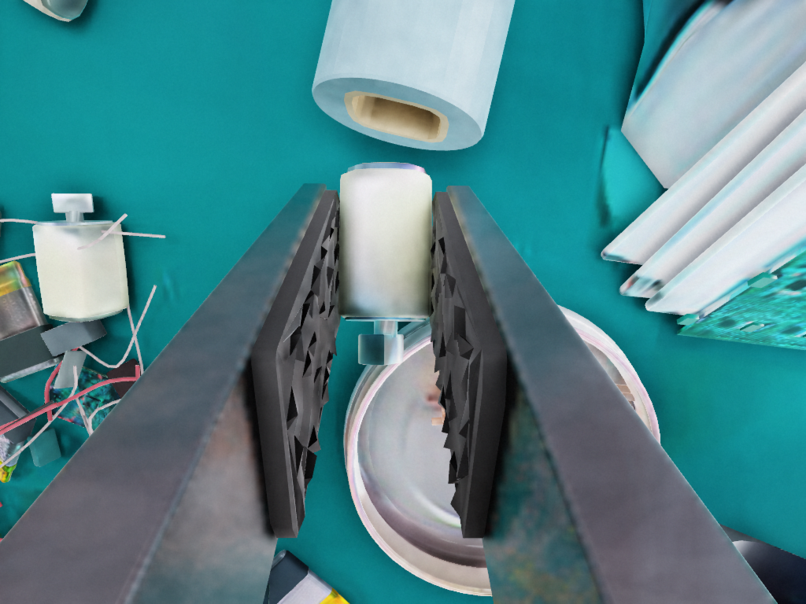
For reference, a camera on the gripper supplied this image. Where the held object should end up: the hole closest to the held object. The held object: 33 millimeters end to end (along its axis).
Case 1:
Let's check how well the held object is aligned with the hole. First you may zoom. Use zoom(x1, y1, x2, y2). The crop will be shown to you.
zoom(110, 0, 600, 490)
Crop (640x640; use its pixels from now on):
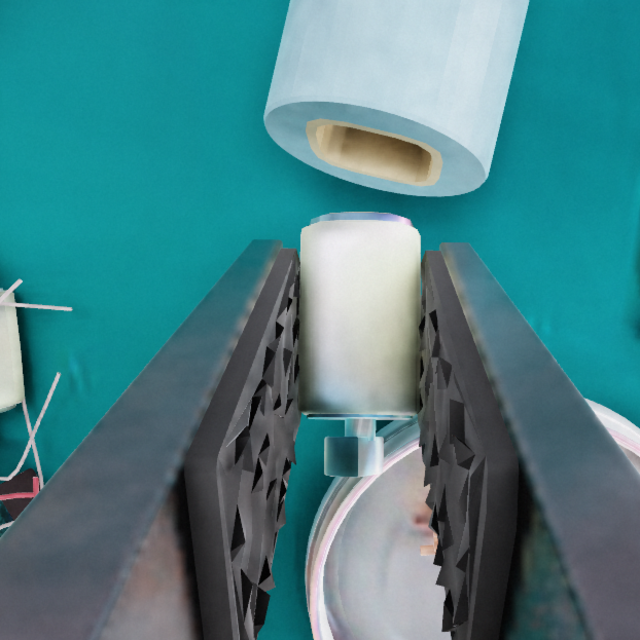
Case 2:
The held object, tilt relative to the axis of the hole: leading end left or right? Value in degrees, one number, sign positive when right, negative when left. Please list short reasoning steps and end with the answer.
Leading end at x=361, y=226
30 mm back along its center line: x=359, y=453
If it were straight, that would be at x=310, y=446
The difference has a component of 48.9 px right
At about 7.61 px/mm, that's 48.9 / 7.61 = 6.4 mm
Its tail end leans asin(6.4 / 30) = 12° that way, so its leading end points left
Answer: -12
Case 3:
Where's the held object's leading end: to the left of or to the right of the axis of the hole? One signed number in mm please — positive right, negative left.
0.3
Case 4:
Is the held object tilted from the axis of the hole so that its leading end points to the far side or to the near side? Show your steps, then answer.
If it were straight, the held object would be seen about 77° from end-on
It's seen about 72° from end-on
Its tail end leans 77 - 72 = 5° to the near side, so its leading end points to the far side
Answer: Far side
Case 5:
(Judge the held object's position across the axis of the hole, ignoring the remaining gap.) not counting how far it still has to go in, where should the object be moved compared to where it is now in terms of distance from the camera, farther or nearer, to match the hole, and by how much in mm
farther, 7.6 mm
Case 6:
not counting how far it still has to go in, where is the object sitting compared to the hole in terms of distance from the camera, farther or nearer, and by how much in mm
nearer, 7.6 mm
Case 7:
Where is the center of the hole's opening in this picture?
x=375, y=155
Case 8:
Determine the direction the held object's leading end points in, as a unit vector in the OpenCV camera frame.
[0.01, -1.00, 0.06]
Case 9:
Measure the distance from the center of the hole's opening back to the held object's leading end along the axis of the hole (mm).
12.1 mm
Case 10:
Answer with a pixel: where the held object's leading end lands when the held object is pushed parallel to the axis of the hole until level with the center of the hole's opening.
x=382, y=137
